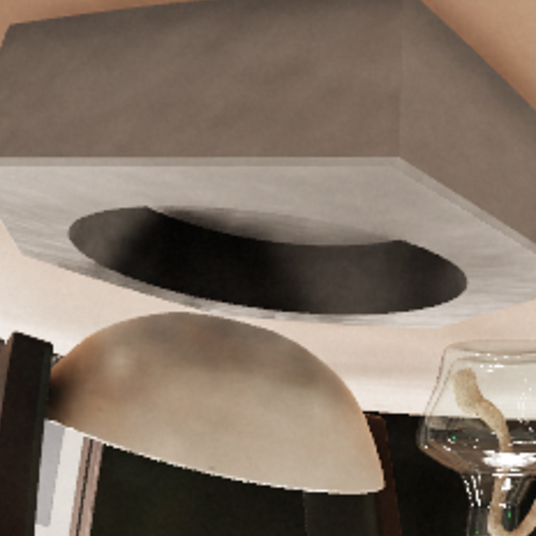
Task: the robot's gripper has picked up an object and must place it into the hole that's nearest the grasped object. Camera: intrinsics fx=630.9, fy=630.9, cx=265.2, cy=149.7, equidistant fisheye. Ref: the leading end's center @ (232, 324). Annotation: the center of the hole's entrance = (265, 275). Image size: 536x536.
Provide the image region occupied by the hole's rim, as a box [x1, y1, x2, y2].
[68, 206, 467, 315]

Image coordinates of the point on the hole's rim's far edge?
(257, 308)

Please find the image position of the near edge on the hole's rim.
(280, 214)

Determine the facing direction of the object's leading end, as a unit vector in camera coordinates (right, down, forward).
[0.21, -0.90, 0.39]

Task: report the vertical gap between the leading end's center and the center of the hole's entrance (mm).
5.6

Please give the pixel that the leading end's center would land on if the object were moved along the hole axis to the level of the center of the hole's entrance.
(236, 295)

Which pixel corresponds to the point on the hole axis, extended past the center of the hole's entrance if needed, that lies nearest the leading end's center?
(260, 309)

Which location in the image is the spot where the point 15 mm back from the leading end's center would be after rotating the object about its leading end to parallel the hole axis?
(220, 402)

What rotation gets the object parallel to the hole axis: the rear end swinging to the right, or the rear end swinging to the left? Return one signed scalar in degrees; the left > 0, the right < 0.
-5

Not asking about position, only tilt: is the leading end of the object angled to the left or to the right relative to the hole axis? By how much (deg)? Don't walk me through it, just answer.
5 degrees right

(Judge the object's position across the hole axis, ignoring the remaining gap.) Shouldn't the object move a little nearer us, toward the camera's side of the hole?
Yes

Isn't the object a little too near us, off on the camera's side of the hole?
No

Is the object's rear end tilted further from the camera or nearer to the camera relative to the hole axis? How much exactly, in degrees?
1 degree further
